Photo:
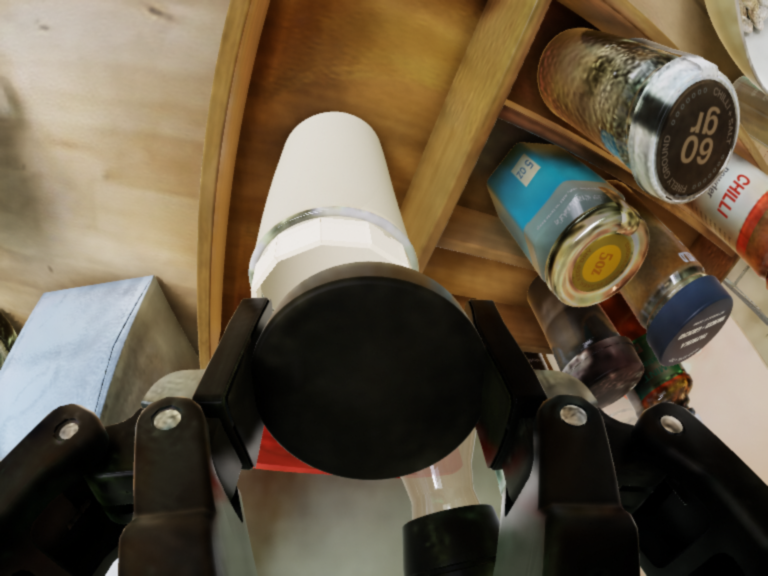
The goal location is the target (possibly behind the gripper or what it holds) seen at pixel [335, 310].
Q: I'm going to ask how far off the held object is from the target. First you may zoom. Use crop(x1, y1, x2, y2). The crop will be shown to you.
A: crop(140, 190, 500, 550)
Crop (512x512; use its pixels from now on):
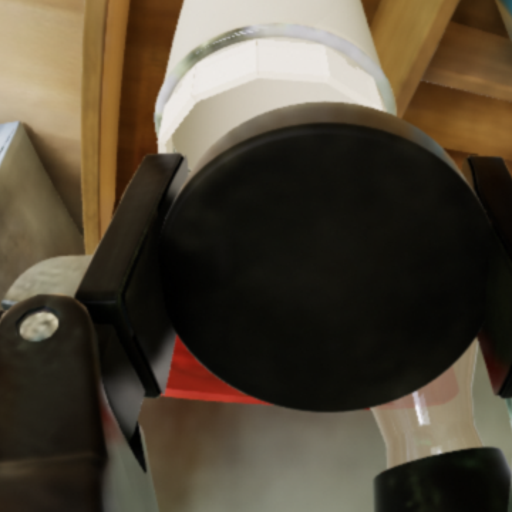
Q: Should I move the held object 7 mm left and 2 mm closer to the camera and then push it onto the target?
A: Not yet. Swing the held object's back end 4.0° right and 25.0° farther from the camera, pivoting on its leading end. Then make that move, and slide it straight on.
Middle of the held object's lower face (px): [325, 250]
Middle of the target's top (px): [278, 171]
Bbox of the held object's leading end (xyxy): [173, 101, 477, 365]
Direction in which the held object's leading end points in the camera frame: [-0.05, -0.29, 0.96]
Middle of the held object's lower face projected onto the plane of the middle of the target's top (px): [316, 176]
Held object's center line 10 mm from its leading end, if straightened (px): [333, 302]
